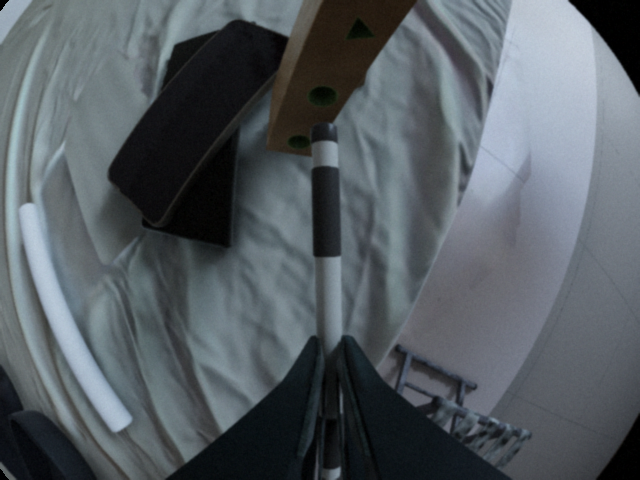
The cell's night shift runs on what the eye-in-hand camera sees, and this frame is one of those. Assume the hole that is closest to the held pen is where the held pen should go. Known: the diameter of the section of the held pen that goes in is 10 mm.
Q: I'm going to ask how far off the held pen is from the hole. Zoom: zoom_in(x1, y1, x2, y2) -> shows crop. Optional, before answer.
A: zoom_in(240, 70, 400, 230)
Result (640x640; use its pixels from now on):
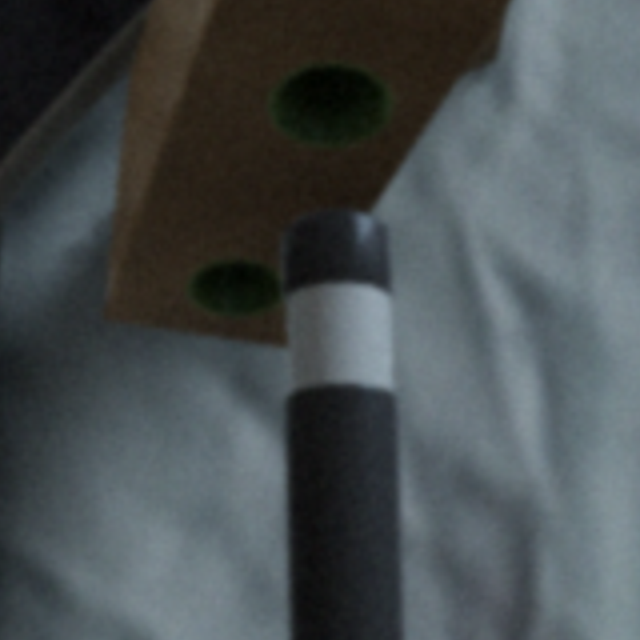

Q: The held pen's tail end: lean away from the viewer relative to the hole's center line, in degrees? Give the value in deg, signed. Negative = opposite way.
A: 16

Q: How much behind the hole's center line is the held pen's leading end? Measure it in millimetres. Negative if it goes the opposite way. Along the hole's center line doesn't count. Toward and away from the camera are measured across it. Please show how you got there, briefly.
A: Leading end at [335, 226], hole at [330, 106]
Gap along the axis ≈ 15.5 mm
Pushed straight in, it lands at [331, 110]
Its miss has a component of 4.2 px away from the viewer
Scale that way ≈ 6.94 px/mm
Offset = 4.2 / 6.94 = 0.6 mm
Answer: 0.6
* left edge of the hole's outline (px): [272, 108]
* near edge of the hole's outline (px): [329, 65]
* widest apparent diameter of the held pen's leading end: 108 px
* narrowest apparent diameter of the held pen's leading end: 42 px
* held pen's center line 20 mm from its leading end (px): [341, 436]
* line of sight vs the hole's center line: 44°
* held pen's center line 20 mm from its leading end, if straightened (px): [341, 412]
